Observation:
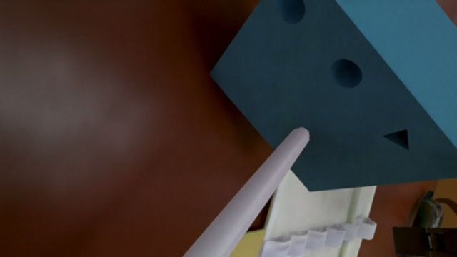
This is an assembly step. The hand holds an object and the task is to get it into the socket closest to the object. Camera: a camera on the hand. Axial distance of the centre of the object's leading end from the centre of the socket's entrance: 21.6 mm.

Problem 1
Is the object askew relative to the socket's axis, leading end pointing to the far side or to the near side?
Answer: near side

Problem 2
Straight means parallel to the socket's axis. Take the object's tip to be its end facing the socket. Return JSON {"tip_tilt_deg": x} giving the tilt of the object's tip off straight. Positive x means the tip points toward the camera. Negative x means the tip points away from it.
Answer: {"tip_tilt_deg": 5}

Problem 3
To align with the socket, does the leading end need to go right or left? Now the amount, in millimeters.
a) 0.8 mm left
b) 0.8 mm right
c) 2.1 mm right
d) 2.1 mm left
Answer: d

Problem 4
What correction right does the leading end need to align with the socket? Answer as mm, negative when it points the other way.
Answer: -2.1

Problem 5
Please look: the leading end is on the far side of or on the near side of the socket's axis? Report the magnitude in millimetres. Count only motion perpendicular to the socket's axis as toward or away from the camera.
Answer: 2.5 mm to the far side

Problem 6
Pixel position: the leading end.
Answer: (304, 131)

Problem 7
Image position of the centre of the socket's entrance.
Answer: (345, 73)

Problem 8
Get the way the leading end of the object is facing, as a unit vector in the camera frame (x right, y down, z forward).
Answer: [0.63, -0.67, 0.38]

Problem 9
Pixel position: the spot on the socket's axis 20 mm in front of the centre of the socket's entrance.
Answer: (305, 116)
